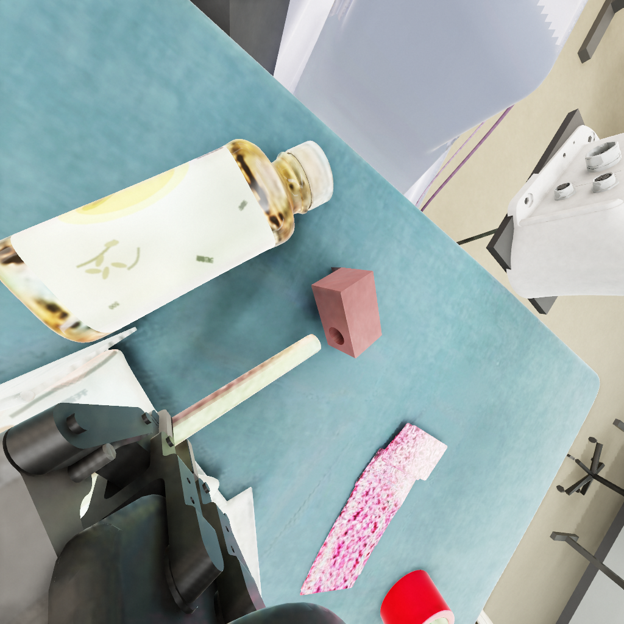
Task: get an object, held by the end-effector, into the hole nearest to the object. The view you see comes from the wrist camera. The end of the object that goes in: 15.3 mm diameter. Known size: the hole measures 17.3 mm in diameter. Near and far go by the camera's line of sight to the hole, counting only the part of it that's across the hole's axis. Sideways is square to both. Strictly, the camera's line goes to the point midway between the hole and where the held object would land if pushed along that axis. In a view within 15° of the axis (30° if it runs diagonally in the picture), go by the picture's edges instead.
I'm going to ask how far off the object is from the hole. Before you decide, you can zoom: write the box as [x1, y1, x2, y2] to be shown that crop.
[270, 270, 390, 390]
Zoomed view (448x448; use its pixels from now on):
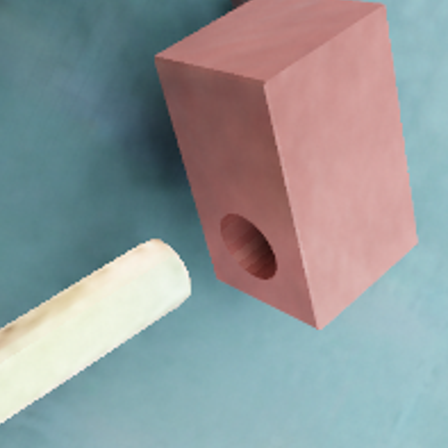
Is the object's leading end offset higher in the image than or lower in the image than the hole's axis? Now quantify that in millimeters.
6.5 mm higher
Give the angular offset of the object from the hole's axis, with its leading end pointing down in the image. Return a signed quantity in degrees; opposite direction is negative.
4
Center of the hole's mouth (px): x=247, y=246
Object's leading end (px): x=174, y=265
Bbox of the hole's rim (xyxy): [220, 213, 276, 279]
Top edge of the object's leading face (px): x=155, y=237
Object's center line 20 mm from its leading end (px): x=97, y=314
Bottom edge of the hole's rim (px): x=271, y=278
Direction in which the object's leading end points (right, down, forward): [0.80, -0.46, 0.38]
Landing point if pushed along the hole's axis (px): x=230, y=223
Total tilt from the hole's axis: 6°
